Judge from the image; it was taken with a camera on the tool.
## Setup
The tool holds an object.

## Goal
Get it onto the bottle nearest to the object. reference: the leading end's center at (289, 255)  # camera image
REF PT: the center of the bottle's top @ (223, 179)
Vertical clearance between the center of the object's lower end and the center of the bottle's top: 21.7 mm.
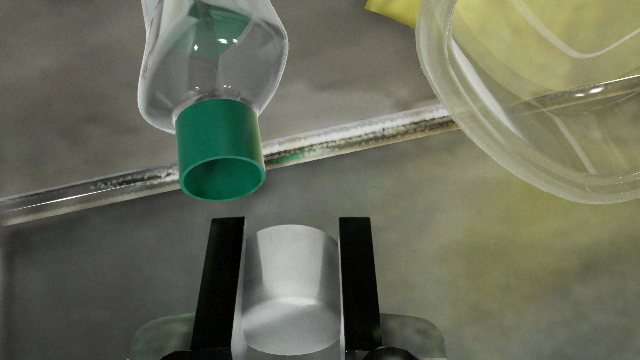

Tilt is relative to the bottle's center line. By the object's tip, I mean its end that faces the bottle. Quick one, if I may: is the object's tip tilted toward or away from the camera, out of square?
Away

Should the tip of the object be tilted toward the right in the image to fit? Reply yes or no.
no

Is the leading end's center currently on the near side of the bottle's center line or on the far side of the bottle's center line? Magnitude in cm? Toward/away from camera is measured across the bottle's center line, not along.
Far side, 0.04 cm

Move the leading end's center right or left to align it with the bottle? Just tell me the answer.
Left

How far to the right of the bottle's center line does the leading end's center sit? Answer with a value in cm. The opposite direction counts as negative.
1.27

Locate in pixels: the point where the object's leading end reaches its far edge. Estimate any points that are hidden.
(291, 284)

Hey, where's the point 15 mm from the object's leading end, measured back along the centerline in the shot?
(290, 314)

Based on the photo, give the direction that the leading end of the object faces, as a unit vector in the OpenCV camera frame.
[-0.03, -0.75, 0.66]

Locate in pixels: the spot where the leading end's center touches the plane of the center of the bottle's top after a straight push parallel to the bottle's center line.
(276, 173)

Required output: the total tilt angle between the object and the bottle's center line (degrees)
13°
